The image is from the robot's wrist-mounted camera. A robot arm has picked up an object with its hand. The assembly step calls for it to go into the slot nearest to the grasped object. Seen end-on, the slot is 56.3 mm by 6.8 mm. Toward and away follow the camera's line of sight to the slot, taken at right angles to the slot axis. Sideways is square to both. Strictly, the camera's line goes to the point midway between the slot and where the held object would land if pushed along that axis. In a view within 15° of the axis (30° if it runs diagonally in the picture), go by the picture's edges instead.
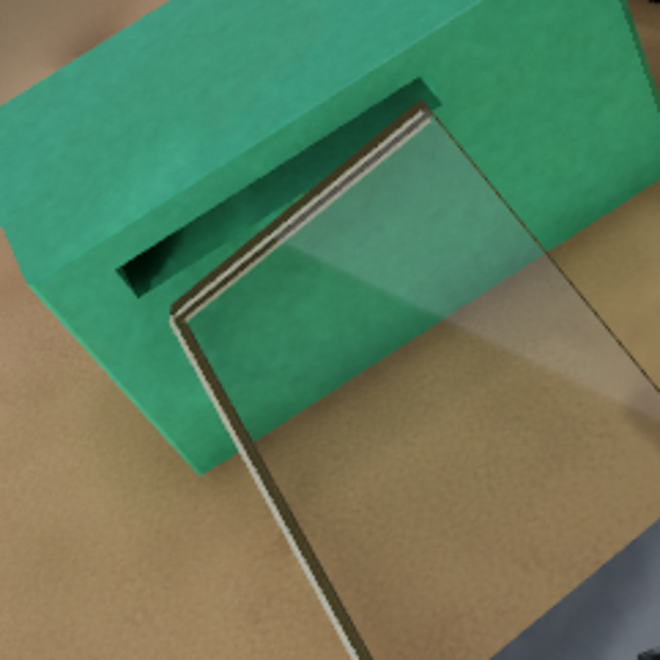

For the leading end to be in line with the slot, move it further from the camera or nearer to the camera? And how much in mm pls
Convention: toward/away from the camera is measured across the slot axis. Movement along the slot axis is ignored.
0 mm
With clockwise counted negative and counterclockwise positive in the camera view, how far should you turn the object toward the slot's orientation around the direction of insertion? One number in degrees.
-11°
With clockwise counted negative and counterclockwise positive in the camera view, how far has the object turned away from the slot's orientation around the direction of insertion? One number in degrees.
+11°
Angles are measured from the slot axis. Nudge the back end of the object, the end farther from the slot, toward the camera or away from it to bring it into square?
Toward the camera
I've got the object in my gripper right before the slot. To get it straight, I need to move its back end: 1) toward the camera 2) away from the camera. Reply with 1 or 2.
1
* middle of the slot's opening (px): (281, 185)
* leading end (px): (294, 206)
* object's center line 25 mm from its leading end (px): (363, 309)
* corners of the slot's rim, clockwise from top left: (114, 269), (426, 71), (442, 104), (138, 298)
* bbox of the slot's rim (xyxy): [114, 71, 442, 298]
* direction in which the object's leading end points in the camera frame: [-0.49, -0.69, 0.53]
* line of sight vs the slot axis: 37 deg
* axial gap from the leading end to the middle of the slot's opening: 6 mm
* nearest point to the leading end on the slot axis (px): (294, 204)
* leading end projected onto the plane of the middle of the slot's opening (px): (281, 186)
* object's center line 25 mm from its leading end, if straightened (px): (356, 297)
